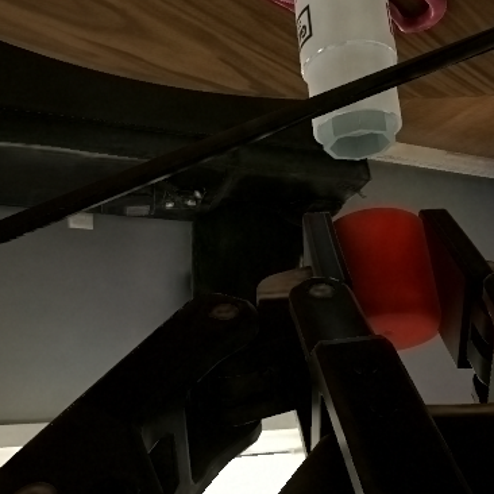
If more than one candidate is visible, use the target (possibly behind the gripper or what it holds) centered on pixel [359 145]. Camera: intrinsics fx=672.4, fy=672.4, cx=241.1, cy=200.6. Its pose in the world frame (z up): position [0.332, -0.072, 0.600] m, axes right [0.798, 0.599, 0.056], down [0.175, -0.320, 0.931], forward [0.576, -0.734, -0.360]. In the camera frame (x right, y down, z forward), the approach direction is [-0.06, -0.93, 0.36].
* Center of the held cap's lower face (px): [372, 235]
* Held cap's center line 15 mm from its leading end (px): [381, 288]
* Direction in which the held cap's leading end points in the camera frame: [-0.03, -0.82, 0.57]
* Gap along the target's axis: 25 mm
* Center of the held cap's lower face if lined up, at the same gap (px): [371, 234]
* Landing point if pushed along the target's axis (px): [360, 147]

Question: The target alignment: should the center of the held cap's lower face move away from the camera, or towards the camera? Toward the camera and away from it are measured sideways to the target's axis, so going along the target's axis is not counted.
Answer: Towards

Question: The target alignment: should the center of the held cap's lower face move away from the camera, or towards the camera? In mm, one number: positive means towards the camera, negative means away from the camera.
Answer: +2

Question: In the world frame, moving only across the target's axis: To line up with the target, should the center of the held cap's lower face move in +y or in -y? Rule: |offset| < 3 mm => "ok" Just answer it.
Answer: ok

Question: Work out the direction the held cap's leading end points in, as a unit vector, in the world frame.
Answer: [0.16, -0.17, -0.97]

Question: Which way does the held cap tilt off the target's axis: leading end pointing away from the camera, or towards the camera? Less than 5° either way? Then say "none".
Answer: Away

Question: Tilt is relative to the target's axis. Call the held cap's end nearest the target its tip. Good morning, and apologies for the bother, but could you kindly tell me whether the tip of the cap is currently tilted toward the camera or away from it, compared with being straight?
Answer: Away

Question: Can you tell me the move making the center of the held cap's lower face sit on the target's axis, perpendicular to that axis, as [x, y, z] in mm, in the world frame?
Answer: [-1.4, 0.9, 0.0]

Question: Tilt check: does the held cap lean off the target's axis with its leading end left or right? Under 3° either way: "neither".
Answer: neither
